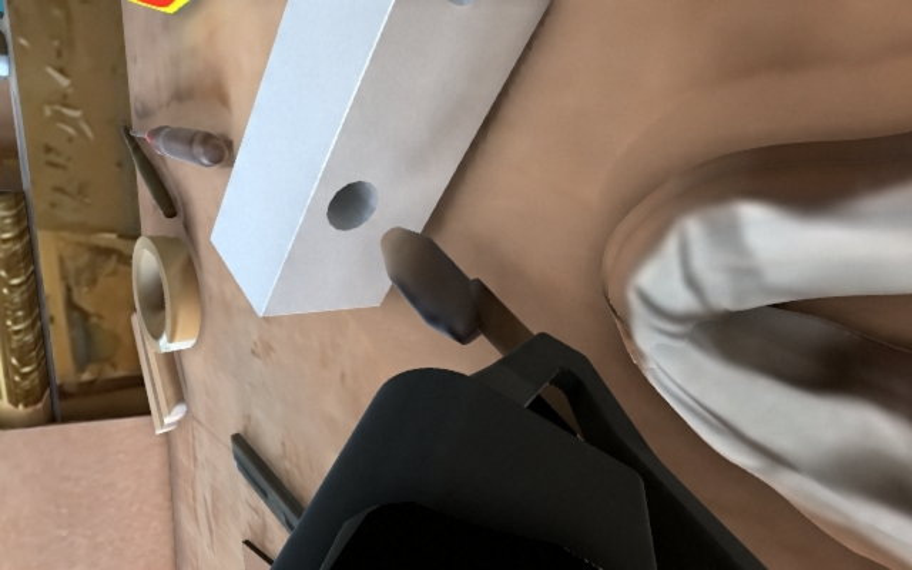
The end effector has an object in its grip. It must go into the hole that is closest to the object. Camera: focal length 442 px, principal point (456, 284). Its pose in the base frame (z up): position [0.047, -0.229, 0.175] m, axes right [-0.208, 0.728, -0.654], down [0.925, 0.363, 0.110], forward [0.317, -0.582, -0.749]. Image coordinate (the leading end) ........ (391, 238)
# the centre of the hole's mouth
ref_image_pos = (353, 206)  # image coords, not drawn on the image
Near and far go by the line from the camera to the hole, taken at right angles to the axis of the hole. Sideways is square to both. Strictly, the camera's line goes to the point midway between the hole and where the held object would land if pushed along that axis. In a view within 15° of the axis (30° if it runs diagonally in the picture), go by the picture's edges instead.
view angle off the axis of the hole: 47 degrees
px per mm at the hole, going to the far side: 2.2
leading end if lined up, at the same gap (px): (383, 238)
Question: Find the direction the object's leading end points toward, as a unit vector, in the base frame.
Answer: [-0.35, -0.94, 0.03]
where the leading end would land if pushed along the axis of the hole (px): (362, 207)
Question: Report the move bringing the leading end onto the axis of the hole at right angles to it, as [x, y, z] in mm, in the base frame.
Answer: [-0.1, 0.0, 3.7]
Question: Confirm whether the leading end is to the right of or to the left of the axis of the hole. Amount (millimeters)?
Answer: 2.0 mm right
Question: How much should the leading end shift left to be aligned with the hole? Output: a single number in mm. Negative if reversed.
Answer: 2.0
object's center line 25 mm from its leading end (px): (440, 291)
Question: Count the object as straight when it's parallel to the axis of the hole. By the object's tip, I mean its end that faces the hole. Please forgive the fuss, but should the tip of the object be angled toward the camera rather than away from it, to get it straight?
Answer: No
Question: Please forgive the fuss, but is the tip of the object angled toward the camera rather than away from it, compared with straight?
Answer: Yes
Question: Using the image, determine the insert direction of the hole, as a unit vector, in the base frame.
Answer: [-0.32, -0.95, 0.00]
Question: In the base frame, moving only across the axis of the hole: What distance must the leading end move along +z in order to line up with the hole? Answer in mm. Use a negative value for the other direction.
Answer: 3.7
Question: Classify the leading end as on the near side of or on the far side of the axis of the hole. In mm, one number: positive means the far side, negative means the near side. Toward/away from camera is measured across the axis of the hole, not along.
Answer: 3.1
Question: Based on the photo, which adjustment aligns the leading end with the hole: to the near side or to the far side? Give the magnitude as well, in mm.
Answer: 3.1 mm to the near side
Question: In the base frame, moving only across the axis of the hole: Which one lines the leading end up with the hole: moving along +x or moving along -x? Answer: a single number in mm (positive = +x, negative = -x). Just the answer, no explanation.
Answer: -0.1
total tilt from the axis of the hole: 2 degrees
